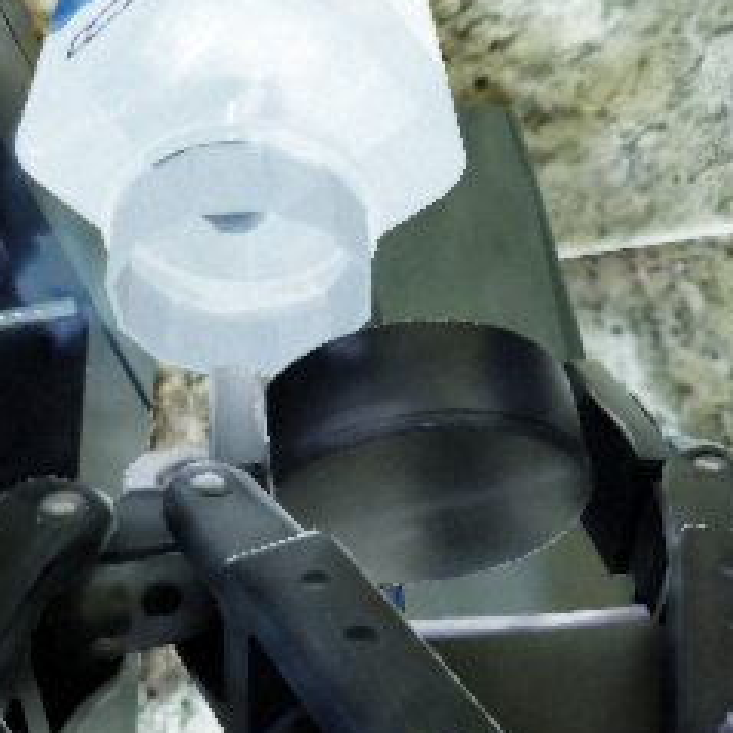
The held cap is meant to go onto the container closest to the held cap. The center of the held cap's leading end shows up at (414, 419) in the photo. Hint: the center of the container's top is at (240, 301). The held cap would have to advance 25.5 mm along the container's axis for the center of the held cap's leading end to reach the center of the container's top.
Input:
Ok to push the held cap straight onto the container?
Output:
Not yet. Shift the held cap 29.4 mm to the left and 3.8 mm toward the viewer. Then push it straight on.
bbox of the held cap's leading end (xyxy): [253, 318, 569, 496]
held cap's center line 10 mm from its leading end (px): (420, 470)
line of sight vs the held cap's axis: 58 deg
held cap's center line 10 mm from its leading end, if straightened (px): (420, 469)
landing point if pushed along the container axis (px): (399, 304)
